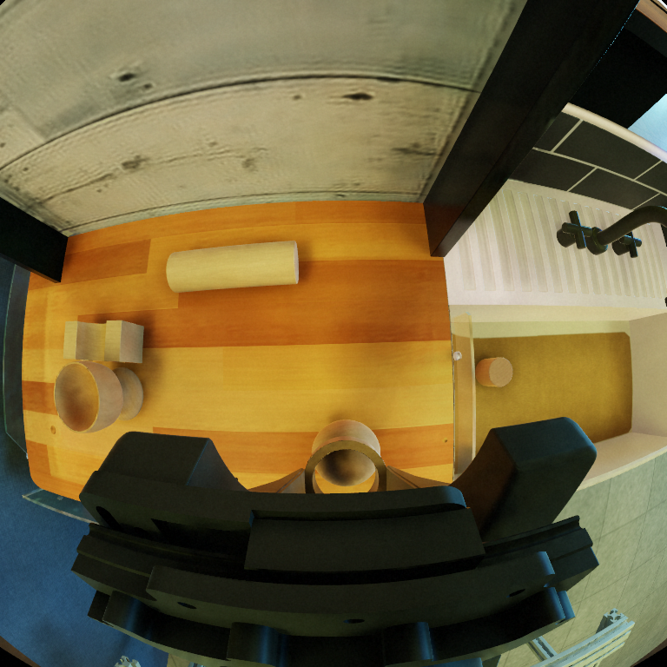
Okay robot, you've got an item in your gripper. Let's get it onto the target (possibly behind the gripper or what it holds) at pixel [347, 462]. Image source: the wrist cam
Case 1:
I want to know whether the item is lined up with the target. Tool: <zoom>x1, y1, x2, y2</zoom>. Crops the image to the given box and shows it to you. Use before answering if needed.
<zoom>290, 400, 400, 510</zoom>
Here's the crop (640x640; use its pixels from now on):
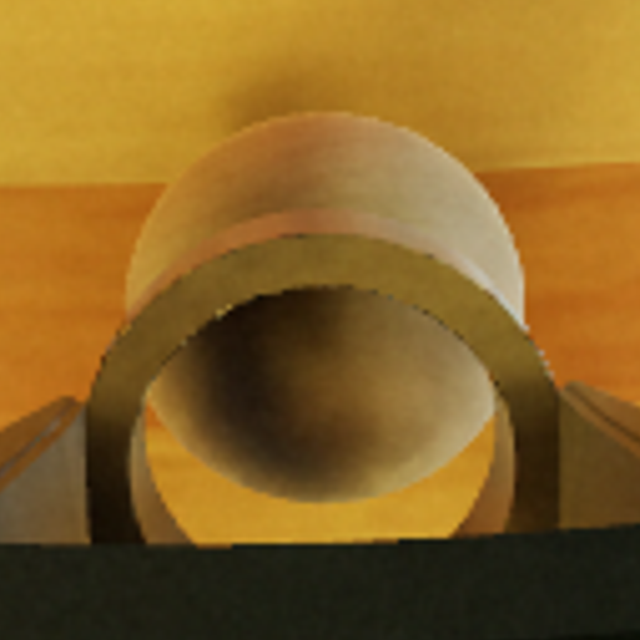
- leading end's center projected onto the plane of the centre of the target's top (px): [318, 417]
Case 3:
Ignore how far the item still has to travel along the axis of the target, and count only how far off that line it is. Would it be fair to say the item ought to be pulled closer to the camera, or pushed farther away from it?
pulled
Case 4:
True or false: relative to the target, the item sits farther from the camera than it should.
True
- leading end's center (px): [320, 427]
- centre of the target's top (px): [335, 361]
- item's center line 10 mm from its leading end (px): [322, 455]
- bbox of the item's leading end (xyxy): [94, 208, 545, 635]
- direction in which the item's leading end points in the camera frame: [0.02, 0.19, 0.98]
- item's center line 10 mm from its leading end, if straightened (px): [326, 463]
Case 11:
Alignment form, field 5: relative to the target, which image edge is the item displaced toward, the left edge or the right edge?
Left edge
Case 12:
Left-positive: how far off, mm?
2.5 mm
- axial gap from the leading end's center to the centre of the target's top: 3.2 mm
